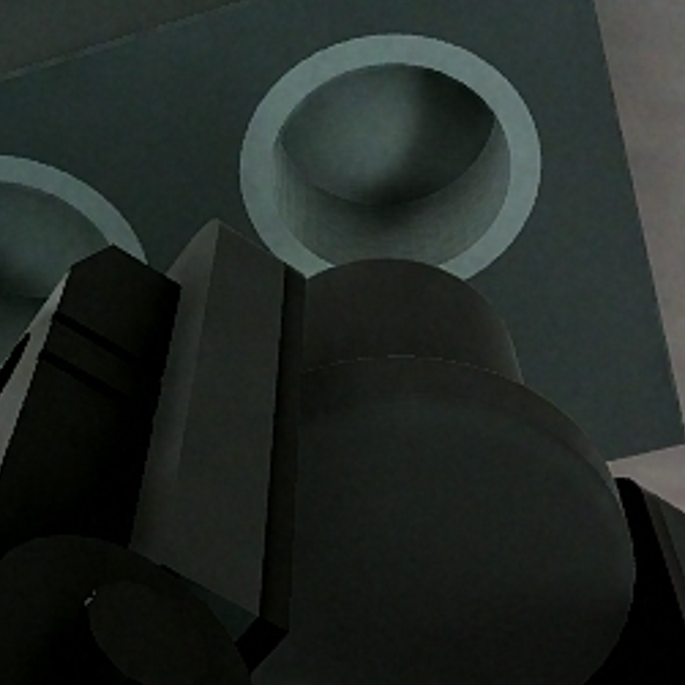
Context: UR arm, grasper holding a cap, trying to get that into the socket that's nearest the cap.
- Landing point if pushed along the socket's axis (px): (369, 173)
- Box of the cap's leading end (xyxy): [248, 250, 514, 475]
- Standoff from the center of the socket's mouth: 31.6 mm
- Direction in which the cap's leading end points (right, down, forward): [0.00, -0.53, 0.85]
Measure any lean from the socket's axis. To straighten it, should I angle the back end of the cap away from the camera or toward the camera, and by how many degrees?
Away from the camera, 5 degrees
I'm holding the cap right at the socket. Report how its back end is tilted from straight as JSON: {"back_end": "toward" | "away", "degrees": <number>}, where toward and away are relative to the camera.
{"back_end": "toward", "degrees": 5}
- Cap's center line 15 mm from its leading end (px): (388, 481)
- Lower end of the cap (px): (380, 368)
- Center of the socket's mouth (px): (390, 175)
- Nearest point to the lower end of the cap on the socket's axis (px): (405, 370)
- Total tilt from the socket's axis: 5°
